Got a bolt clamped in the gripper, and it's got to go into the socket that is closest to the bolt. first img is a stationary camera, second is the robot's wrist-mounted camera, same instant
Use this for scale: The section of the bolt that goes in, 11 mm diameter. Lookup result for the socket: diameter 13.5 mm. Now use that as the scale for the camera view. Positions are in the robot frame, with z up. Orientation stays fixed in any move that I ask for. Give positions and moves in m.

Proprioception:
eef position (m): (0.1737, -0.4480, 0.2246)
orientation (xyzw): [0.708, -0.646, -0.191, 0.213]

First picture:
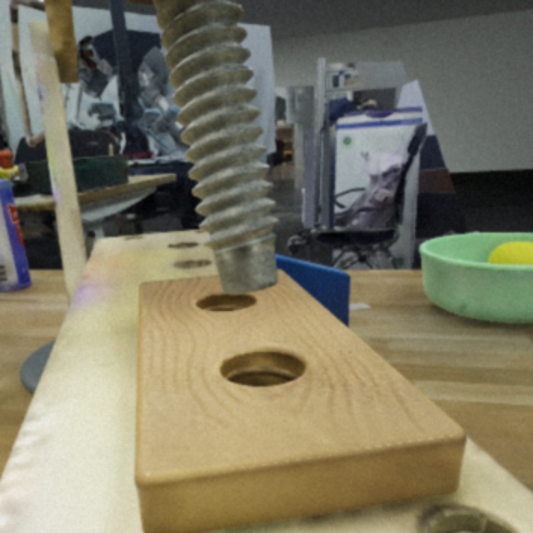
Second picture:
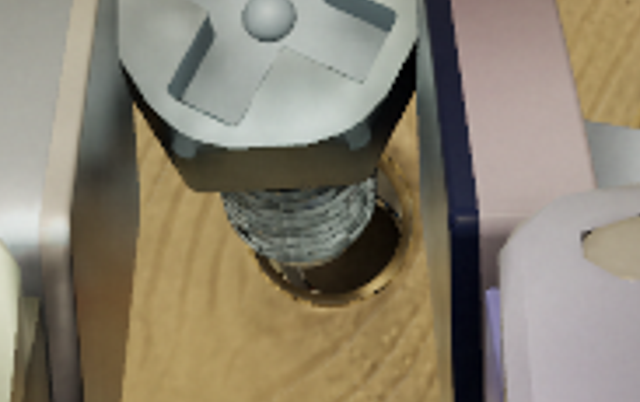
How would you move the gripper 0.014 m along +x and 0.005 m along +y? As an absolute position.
(0.1877, -0.4430, 0.2246)
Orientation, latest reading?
[0.708, -0.646, -0.191, 0.213]
